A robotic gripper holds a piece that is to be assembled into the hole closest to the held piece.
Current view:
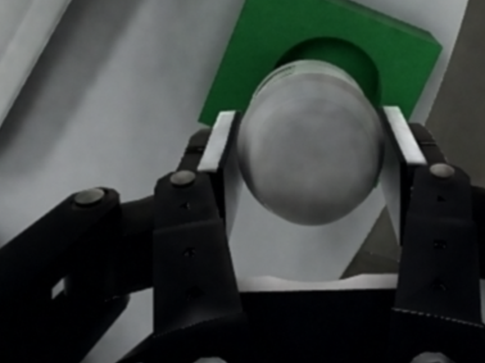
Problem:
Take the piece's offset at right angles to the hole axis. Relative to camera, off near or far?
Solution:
Far
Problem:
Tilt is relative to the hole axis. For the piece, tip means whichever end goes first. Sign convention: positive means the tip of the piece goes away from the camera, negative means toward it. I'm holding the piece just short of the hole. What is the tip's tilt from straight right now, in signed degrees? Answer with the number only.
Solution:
17.1
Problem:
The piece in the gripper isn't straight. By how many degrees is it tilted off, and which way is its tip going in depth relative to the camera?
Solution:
17.1°, tip away from the camera
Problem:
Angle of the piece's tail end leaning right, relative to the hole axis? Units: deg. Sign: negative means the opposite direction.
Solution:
1.3
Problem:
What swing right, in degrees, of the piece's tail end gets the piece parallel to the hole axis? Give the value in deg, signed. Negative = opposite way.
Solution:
-1.3
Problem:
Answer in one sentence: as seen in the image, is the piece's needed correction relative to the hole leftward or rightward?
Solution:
Its needed correction is rightward.
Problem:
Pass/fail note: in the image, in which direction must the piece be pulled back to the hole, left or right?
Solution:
Right
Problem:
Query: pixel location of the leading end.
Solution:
x=308, y=121
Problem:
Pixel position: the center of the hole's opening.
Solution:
x=325, y=91
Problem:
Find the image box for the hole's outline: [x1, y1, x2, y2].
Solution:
[268, 36, 381, 143]
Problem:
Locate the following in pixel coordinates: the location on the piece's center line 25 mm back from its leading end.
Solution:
x=309, y=132
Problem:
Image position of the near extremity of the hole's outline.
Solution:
x=322, y=36
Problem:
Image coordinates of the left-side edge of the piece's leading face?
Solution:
x=247, y=124
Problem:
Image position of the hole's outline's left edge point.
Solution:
x=268, y=94
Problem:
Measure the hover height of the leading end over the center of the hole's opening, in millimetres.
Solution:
24 mm
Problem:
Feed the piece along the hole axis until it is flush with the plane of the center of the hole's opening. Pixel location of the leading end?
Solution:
x=308, y=95
